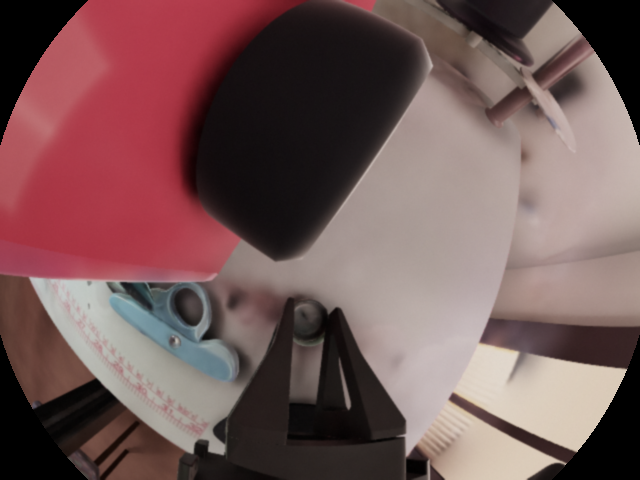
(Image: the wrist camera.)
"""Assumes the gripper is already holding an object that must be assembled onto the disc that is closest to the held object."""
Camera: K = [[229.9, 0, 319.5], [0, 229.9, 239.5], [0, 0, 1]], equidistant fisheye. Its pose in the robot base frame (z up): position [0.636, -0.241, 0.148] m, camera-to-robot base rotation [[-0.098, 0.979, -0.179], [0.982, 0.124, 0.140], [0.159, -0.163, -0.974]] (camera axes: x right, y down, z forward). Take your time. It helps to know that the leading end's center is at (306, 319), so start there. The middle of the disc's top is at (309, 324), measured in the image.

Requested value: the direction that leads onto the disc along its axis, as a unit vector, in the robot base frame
[0.00, 0.00, -1.00]

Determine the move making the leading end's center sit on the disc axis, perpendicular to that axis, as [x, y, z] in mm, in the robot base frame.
[3.8, 2.4, 0.0]

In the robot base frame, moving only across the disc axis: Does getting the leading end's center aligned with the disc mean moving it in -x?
no

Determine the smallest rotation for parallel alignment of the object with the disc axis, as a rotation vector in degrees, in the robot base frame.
[6, -3, 0]

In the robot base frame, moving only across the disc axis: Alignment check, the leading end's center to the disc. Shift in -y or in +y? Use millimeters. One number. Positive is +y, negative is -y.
2.4

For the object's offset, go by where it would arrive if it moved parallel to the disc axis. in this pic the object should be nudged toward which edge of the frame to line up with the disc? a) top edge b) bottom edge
b

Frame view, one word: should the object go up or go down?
down

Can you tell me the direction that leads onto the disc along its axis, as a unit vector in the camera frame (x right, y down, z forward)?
[-0.16, 0.16, 0.97]

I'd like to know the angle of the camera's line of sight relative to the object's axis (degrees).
18.2°

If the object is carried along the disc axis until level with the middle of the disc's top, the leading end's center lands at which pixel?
(306, 318)
